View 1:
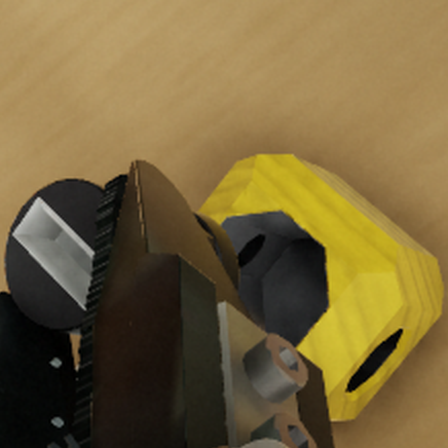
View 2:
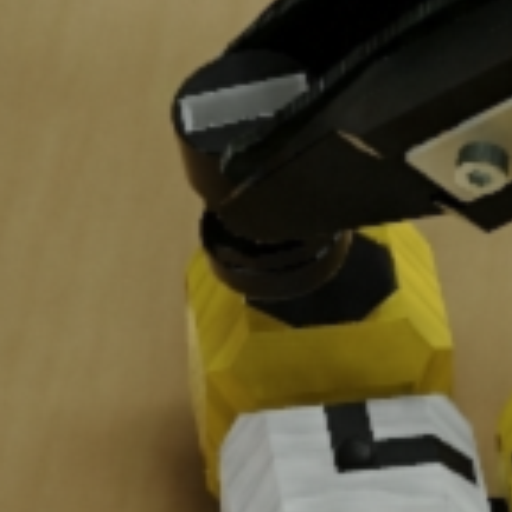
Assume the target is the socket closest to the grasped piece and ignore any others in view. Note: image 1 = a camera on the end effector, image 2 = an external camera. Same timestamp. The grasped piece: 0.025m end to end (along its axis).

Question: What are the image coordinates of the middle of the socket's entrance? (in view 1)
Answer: (257, 283)
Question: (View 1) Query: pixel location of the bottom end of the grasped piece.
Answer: (187, 281)
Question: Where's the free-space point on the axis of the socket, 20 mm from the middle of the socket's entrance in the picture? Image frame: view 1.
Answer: (196, 268)
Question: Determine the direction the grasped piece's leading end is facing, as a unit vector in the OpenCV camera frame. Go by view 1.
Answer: [0.57, 0.15, 0.81]
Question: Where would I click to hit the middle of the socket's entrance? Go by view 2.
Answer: (317, 274)
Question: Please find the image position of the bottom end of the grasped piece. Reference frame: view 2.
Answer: (280, 253)
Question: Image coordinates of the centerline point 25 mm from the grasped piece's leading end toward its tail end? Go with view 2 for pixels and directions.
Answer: (245, 103)
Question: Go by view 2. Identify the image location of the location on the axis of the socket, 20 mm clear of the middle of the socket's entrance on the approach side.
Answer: (314, 143)
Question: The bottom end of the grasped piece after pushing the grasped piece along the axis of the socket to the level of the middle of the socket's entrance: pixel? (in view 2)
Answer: (281, 302)
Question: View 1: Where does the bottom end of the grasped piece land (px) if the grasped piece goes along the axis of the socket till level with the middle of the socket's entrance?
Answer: (210, 286)
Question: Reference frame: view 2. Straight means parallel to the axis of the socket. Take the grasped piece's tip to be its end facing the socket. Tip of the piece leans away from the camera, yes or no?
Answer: Yes
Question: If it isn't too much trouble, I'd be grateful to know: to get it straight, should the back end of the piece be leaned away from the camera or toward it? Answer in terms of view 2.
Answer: Away
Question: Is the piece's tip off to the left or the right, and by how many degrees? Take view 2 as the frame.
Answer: The right, 8°
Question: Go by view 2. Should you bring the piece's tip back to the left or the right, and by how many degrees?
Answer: The left, 8°
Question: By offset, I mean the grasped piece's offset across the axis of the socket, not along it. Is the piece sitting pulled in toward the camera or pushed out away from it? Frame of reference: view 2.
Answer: Pulled in toward the camera, 5 mm.
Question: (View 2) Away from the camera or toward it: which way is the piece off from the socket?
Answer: toward
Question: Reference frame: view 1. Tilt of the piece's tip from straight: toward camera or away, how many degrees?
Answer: Toward, 10°
